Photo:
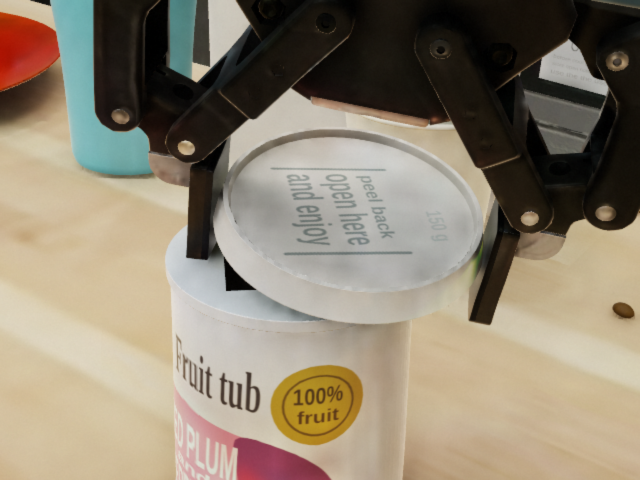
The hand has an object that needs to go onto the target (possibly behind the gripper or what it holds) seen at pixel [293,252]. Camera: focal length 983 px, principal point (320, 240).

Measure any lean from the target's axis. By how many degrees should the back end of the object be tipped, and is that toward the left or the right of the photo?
6°, toward the left.
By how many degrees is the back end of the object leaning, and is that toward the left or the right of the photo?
6°, toward the right.
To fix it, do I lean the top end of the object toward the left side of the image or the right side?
Left side
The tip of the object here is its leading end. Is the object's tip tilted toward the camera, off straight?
No.
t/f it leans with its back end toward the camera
true
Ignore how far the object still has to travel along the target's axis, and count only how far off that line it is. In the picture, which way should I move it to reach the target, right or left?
left
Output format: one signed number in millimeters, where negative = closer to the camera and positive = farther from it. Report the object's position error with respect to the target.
-1.8
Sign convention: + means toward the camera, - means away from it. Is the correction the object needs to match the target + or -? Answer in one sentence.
The correction is -.
